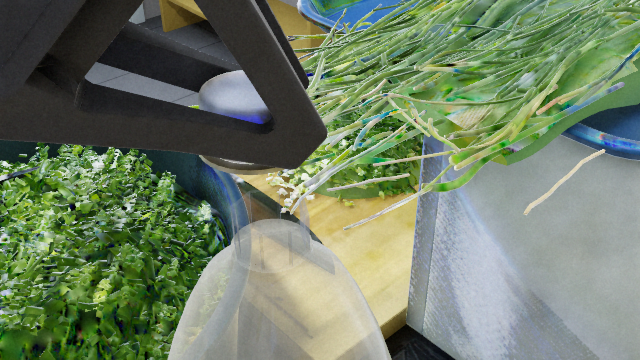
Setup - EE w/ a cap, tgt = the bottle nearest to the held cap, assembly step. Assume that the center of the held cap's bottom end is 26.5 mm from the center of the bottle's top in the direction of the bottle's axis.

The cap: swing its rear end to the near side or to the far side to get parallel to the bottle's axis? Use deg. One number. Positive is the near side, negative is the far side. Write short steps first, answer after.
If it were straight, the cap would be seen about 57° from end-on
It's seen about 61° from end-on
Its rear end leans 61 - 57 = 4° to the far side, so its leading end points to the near side
So: 4

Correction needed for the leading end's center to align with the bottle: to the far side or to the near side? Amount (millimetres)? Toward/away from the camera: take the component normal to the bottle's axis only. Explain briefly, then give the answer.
Leading end at (254,145), bottle at (269,210)
Gap along the axis ≈ 26.5 mm
Pushed straight on, it lands at (259,216)
Its miss has a component of 5.1 px to the near side
Scale that way ≈ 1.97 px/mm
Offset = 5.1 / 1.97 = 2.6 mm
So: 2.6 mm to the far side

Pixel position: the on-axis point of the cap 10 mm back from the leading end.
(252,114)

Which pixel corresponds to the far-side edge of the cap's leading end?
(253,120)

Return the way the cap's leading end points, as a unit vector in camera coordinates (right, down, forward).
[-0.01, 0.85, 0.53]

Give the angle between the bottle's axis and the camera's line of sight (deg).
52
